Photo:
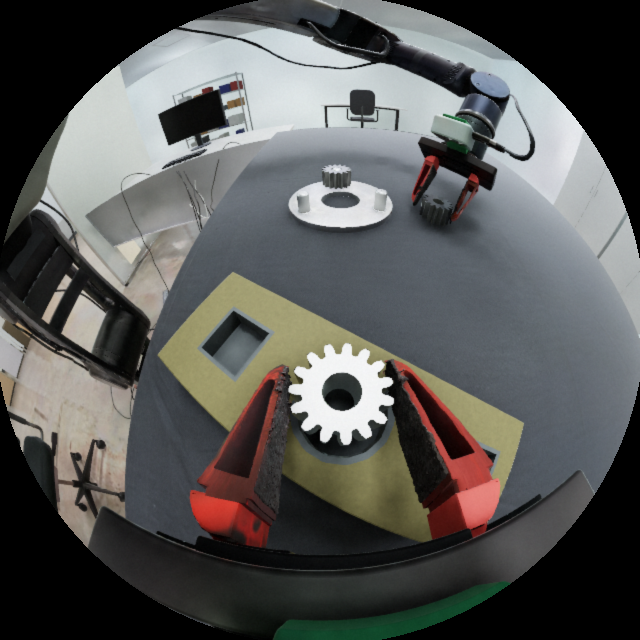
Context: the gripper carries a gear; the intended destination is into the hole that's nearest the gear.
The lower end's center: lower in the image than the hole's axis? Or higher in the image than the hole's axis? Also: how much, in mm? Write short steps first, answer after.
Lower end at (339, 403), hole at (342, 412)
Gap along the axis ≈ 0.8 mm
Pushed straight in, it lands at (338, 403)
Its miss has a component of 9.1 px up in the image
Scale that way ≈ 1.97 px/mm
Offset = 9.1 / 1.97 = 4.6 mm
Final answer: higher, 4.6 mm
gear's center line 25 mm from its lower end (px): (342, 391)
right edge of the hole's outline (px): (388, 409)
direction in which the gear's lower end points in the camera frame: [0.03, 0.53, 0.85]
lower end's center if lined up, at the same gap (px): (343, 412)
